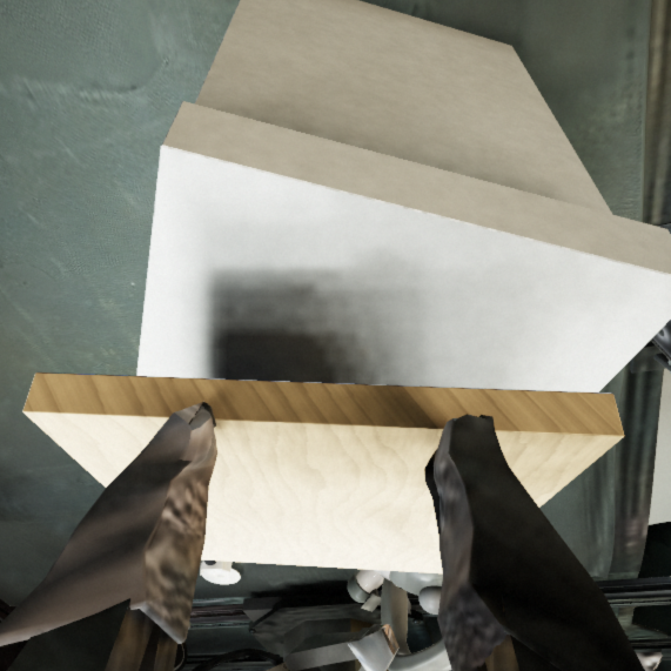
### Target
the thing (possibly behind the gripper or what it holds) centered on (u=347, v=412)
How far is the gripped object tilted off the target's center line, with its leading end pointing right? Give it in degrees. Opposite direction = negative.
1
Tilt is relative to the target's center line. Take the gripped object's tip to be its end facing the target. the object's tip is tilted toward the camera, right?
yes
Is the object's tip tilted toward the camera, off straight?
Yes.
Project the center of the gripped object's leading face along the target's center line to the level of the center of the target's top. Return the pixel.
(321, 409)
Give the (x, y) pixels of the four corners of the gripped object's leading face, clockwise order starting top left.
(34, 371), (614, 392), (457, 551), (186, 536)
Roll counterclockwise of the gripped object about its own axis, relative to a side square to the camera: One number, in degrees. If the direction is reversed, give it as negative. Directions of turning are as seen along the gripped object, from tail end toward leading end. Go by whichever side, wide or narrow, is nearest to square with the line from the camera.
1
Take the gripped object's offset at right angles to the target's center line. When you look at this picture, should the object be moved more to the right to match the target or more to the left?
right
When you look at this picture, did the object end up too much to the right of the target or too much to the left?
left
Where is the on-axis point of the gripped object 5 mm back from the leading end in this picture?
(317, 513)
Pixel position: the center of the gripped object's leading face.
(318, 492)
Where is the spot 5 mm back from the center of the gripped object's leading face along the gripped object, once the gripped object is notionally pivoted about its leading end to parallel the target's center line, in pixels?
(317, 511)
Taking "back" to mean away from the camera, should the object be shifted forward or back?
back
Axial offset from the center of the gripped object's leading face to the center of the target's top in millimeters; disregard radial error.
24.8 mm
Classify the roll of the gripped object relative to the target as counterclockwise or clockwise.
counterclockwise
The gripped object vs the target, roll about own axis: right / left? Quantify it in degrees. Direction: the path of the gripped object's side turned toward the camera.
left, 16°
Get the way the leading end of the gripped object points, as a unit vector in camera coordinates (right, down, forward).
[0.06, -0.83, 0.55]
